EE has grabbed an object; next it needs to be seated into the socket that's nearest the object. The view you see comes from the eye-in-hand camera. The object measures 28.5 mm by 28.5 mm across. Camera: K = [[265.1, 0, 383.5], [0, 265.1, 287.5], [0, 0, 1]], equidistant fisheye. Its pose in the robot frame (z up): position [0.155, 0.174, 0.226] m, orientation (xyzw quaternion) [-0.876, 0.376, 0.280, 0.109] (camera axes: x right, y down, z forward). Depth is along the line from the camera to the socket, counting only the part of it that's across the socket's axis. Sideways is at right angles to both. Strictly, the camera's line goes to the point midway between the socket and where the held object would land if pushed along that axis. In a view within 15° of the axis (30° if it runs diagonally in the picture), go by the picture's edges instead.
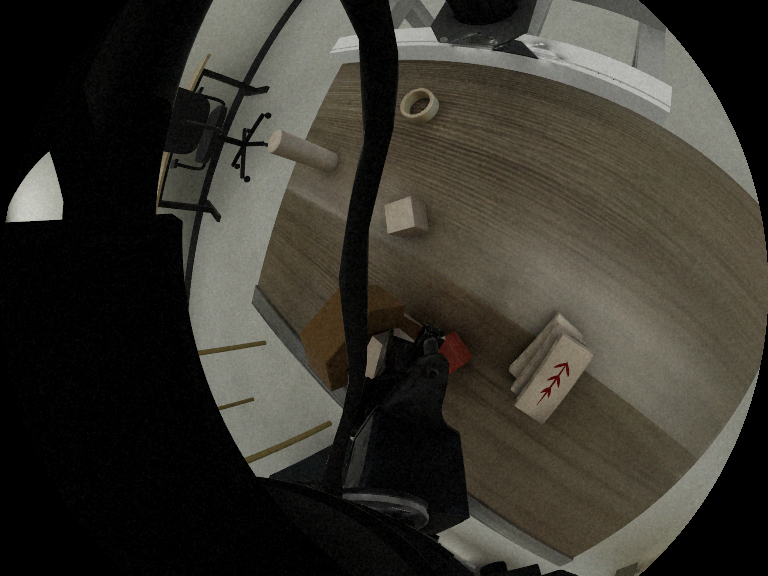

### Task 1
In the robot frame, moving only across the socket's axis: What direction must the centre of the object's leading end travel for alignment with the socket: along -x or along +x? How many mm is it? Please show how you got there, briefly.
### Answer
Move down in the image ≈ 5.4 mm, along [-0.81, -0.18, 0.56]
Move farther from the camera ≈ -2.1 mm, along [-0.54, -0.12, -0.83]
x: 5.4 × -0.81 + -2.1 × -0.54 = -3.2 mm
Final answer: -x, 3.2 mm
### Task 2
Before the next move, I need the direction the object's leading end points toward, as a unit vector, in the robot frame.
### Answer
[-0.21, 0.98, -0.02]
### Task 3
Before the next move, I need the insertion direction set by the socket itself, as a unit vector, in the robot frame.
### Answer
[-0.22, 0.98, 0.00]
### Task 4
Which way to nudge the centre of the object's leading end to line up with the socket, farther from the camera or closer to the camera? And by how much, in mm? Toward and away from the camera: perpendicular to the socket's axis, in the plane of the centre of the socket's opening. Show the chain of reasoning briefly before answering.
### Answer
Leading end at (378, 347), socket at (368, 349)
Gap along the axis ≈ 3.0 mm
Pushed straight in, it lands at (375, 344)
Its miss has a component of 1.2 px farther from the camera
Scale that way ≈ 0.56 px/mm
Offset = 1.2 / 0.56 = 2.1 mm
Final answer: Closer, 2.1 mm
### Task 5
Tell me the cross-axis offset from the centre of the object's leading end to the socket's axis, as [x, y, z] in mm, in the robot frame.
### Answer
[-3.2, -0.7, 4.8]
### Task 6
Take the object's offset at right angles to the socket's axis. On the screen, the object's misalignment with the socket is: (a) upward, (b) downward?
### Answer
(a) upward
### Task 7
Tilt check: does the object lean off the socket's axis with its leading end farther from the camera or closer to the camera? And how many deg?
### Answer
Farther, 1°
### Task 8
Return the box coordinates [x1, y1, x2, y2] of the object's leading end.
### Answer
[356, 327, 398, 367]
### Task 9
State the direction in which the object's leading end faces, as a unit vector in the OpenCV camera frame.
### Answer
[-0.69, -0.53, 0.49]
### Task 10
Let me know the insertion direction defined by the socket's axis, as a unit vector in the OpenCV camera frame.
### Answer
[-0.71, -0.52, 0.48]
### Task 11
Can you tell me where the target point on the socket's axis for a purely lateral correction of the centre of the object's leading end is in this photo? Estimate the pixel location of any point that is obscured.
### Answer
(371, 352)
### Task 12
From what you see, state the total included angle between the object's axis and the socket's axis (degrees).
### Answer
1°
